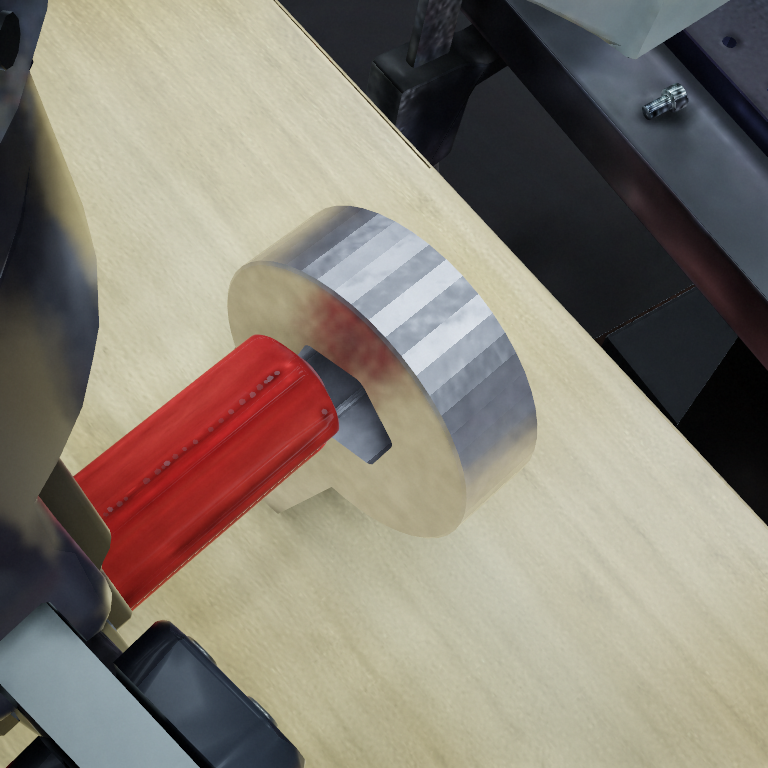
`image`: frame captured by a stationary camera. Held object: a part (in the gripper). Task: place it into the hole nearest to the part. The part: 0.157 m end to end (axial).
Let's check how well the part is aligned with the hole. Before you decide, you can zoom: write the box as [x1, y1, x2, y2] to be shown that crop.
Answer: [0, 260, 440, 700]
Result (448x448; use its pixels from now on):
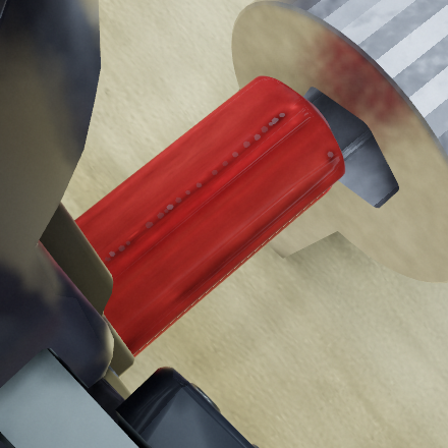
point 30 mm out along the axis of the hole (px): (234, 238)
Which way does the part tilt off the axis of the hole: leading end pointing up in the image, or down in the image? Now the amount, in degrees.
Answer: 1° up
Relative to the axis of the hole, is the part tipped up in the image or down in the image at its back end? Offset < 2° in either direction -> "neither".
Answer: neither
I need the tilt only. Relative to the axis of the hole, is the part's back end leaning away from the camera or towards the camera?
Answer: away
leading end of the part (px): (313, 117)
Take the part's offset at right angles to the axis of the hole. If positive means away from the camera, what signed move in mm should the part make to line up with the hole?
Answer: +4 mm
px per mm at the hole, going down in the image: 4.9
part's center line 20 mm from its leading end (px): (239, 178)
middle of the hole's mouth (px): (345, 148)
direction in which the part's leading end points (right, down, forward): [0.70, -0.59, 0.41]
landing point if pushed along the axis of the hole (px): (324, 109)
